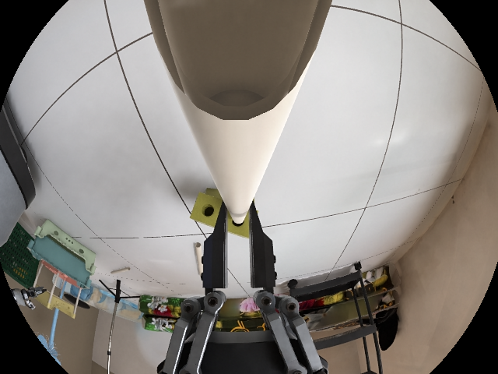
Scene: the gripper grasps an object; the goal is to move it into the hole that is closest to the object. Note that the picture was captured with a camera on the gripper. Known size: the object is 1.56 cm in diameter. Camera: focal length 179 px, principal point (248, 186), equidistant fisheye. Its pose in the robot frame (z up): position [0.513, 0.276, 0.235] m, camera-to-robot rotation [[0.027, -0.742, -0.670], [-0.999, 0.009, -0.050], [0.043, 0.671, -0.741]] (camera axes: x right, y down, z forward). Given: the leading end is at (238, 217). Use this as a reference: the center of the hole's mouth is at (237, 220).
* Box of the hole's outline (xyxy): [231, 213, 244, 226]
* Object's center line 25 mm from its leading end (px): (238, 216)
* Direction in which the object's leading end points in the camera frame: [-0.06, 0.24, 0.97]
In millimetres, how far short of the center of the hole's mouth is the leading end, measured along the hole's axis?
Hard to tell from nearly end-on: about 0 to 16 mm. A look from the side would help.
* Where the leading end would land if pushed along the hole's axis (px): (238, 218)
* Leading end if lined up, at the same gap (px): (237, 219)
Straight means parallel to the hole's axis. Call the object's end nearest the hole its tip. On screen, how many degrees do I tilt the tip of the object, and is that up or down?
4.0°, down
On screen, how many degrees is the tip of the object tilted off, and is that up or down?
4.0°, up
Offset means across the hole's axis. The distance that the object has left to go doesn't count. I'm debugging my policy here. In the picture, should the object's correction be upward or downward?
Downward
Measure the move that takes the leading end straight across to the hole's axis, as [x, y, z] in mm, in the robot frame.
[-1.3, 1.0, 2.3]
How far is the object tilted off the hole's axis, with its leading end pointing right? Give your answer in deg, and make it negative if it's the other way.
0.0
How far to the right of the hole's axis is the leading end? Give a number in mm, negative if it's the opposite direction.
1
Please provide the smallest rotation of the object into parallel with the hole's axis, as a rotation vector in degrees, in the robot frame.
[0, 4, 0]
